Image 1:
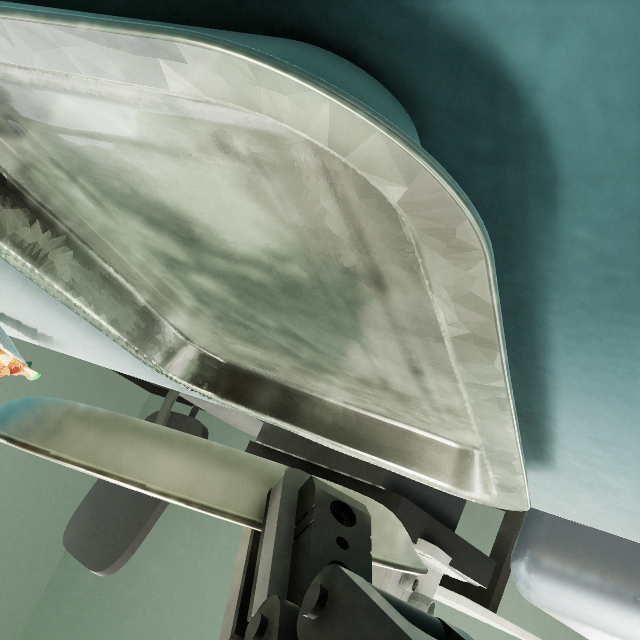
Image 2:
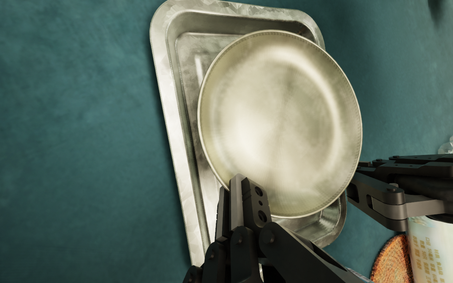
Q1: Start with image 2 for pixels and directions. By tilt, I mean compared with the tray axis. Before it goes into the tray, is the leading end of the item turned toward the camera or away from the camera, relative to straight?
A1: away

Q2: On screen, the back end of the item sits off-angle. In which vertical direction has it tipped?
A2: Up

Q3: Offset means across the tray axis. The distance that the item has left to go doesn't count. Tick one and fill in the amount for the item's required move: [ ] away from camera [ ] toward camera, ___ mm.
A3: Away from camera, 10 mm

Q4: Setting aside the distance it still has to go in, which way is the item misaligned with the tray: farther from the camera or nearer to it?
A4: Nearer

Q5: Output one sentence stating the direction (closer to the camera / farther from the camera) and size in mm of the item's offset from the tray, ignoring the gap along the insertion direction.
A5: The item is 10 mm closer to the camera.

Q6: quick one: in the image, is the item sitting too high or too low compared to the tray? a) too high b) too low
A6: a

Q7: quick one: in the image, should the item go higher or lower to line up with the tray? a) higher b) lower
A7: b
